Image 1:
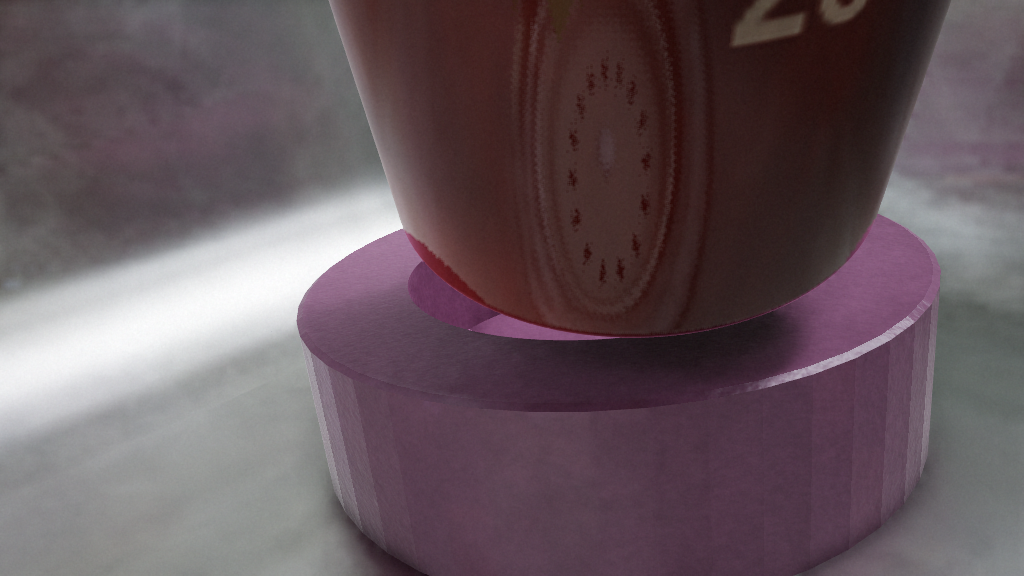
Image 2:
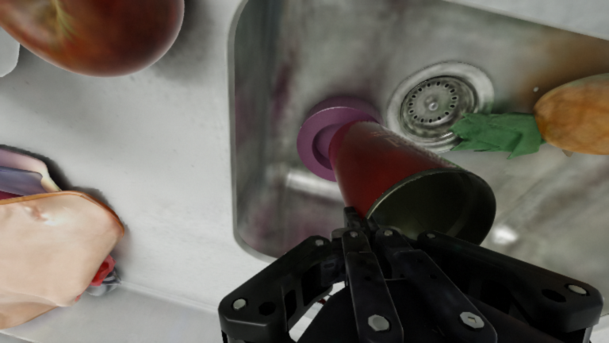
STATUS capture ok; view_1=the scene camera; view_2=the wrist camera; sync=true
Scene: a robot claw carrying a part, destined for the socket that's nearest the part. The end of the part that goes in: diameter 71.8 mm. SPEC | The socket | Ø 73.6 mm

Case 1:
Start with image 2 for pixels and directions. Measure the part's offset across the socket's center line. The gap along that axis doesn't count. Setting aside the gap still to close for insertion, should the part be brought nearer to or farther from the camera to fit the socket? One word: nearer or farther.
farther

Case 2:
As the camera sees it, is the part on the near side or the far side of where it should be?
the near side

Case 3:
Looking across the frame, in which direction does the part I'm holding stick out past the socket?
To the right.

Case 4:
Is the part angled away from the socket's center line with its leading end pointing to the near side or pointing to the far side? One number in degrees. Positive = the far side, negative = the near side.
+13

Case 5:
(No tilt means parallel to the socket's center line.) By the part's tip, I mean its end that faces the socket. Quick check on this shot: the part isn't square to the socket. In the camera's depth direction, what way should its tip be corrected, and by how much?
Toward the camera, 13°
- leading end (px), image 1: x=629, y=178
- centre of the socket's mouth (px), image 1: x=601, y=257
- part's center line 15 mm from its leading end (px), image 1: x=629, y=89
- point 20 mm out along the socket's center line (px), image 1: x=593, y=153
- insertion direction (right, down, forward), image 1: [0.11, 0.93, 0.35]
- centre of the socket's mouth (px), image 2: x=340, y=149
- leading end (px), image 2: x=357, y=148
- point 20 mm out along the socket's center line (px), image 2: x=339, y=158
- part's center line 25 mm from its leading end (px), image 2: x=365, y=157
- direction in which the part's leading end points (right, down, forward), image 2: [-0.12, -0.45, 0.88]
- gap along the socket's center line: 21.0 mm
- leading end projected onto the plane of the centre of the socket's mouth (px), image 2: x=358, y=138
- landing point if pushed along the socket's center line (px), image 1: x=637, y=307

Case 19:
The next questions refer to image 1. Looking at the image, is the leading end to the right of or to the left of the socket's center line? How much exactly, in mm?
right, 5.5 mm

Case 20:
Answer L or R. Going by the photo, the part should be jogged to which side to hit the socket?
L
